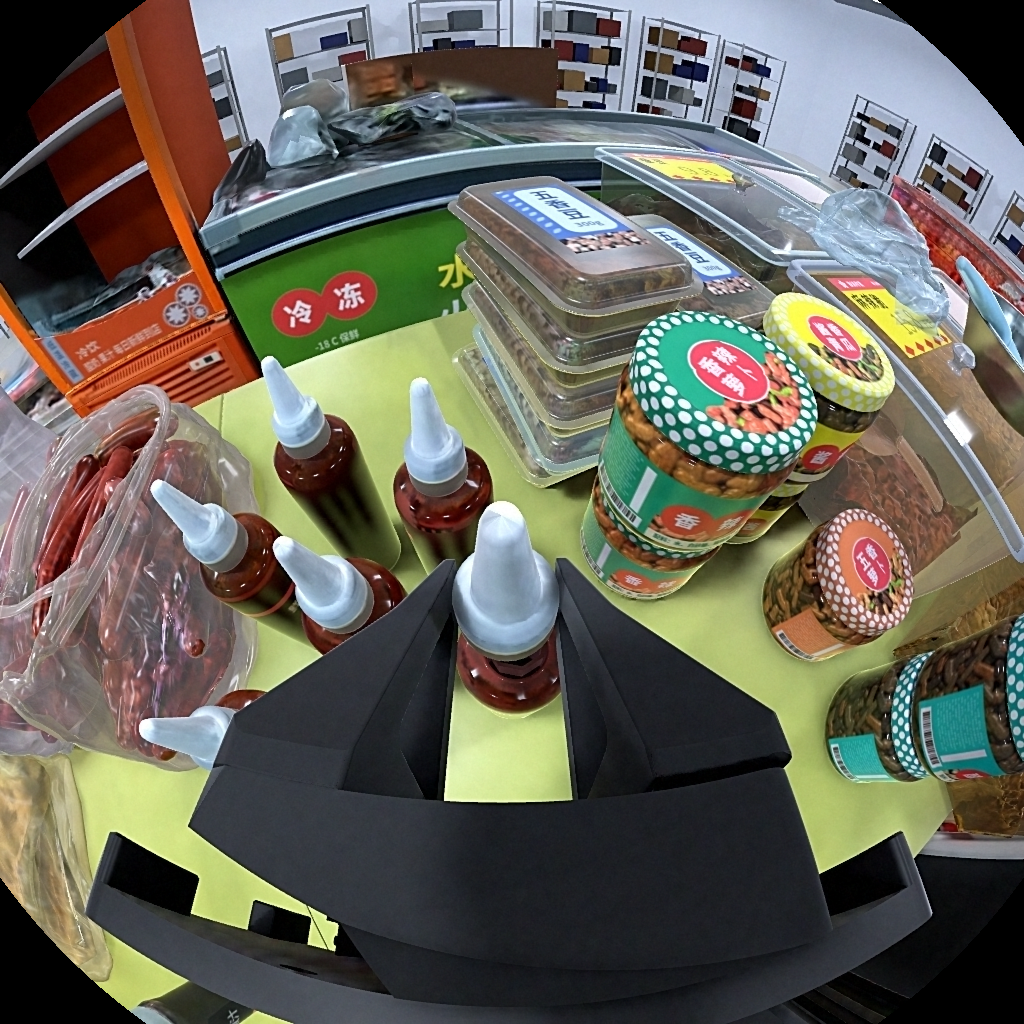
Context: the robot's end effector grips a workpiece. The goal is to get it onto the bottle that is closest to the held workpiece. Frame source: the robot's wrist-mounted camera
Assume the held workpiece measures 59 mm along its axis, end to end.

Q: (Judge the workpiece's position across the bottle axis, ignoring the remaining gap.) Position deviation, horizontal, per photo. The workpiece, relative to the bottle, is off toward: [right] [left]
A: Left
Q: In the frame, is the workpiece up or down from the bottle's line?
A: It's up from the line in the frame.
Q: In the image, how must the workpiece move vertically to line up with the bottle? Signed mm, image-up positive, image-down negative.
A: -1.4 mm
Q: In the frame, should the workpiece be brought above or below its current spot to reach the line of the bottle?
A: Below
